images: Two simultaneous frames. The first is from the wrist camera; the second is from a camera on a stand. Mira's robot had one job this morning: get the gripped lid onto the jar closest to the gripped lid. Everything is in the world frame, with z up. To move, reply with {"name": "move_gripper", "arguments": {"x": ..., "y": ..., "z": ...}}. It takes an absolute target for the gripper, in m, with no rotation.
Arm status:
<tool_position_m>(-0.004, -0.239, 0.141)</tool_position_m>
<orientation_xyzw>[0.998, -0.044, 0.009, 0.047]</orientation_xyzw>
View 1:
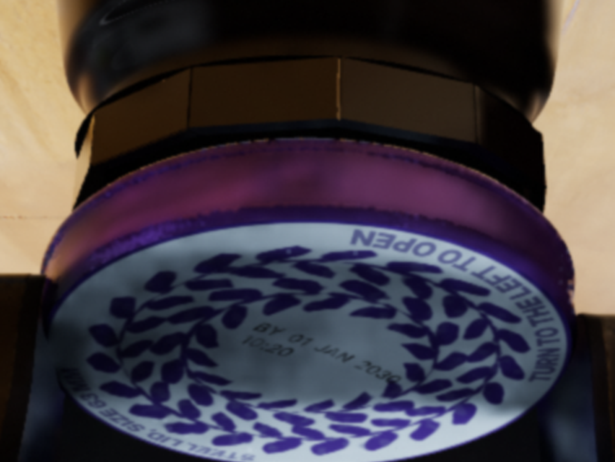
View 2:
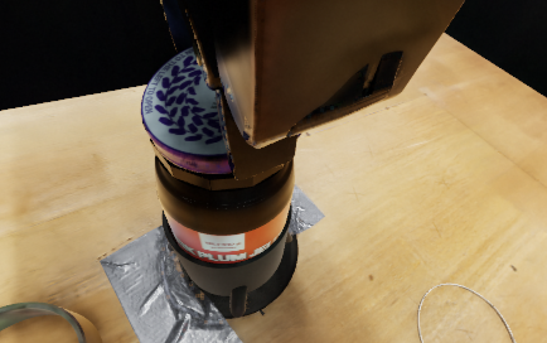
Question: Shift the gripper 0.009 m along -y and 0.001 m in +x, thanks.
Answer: {"name": "move_gripper", "arguments": {"x": -0.003, "y": -0.248, "z": 0.141}}
